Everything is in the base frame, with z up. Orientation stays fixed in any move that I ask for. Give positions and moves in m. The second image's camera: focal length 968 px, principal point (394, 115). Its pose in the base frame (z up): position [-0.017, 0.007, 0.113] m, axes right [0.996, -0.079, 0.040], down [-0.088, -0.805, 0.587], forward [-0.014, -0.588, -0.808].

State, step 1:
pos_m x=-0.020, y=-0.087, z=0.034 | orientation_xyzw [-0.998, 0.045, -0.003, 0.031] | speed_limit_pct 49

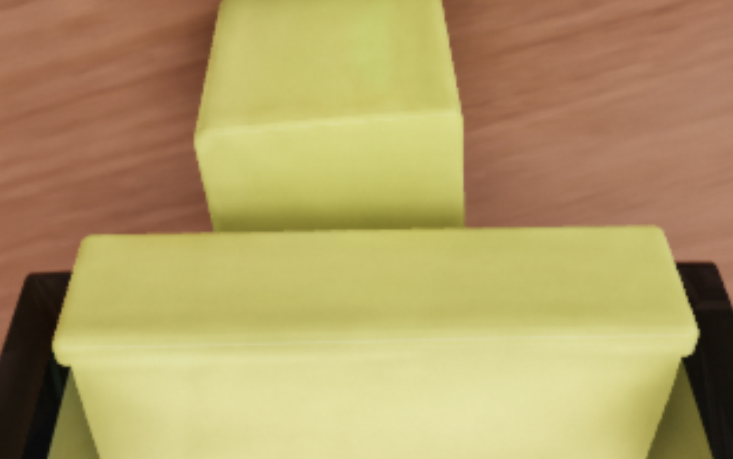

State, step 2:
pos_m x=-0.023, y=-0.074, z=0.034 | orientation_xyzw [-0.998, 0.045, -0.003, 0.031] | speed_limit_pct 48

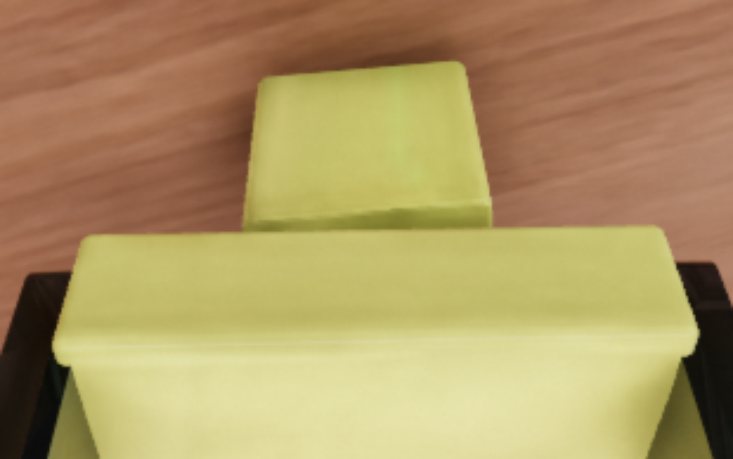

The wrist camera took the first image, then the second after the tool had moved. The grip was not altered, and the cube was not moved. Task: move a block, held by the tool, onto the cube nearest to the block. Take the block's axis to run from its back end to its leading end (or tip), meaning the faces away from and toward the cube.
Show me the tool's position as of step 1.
x=-0.020, y=-0.087, z=0.034

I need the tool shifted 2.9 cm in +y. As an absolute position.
x=-0.023, y=-0.045, z=0.034

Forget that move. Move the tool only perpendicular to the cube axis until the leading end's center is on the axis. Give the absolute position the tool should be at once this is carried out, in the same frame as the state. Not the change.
x=-0.023, y=-0.079, z=0.034
